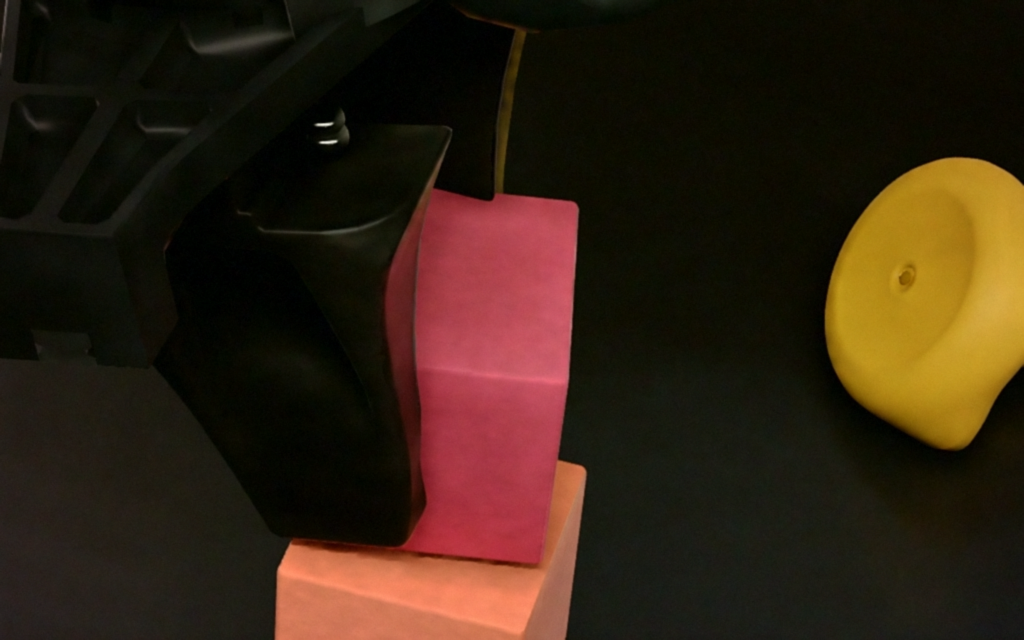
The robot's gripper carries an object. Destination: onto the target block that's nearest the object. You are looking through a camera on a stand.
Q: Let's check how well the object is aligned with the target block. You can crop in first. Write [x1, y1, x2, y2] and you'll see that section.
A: [90, 50, 680, 640]
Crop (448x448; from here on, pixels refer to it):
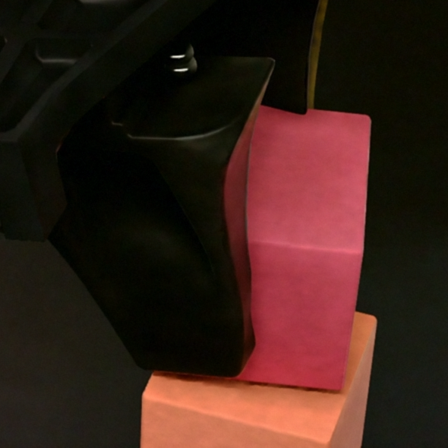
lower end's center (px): [257, 312]
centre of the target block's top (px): [262, 354]
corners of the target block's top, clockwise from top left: [198, 269], [379, 314], [330, 444], [139, 395]
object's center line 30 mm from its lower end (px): [265, 191]
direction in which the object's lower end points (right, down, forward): [-0.06, 0.74, 0.67]
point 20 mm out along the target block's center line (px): [268, 274]
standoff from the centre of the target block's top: 2.5 mm
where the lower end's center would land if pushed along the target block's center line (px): [256, 322]
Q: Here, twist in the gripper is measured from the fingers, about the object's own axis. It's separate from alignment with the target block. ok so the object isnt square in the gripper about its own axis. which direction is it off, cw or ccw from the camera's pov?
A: ccw
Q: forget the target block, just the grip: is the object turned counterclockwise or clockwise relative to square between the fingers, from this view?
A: counterclockwise
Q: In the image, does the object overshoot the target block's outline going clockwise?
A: No.
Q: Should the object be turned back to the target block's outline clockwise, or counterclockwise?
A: clockwise
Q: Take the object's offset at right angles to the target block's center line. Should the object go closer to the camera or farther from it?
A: Closer
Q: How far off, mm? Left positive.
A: 1.5 mm
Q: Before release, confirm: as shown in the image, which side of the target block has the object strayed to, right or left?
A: Left
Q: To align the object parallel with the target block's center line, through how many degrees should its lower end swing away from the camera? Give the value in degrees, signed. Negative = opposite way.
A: 0
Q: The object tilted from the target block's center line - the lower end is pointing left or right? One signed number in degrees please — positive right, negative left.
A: 1
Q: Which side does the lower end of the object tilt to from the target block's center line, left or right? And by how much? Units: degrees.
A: right, 1°
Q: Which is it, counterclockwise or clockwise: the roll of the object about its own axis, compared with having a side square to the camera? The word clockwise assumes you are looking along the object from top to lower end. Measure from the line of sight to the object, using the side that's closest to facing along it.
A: clockwise
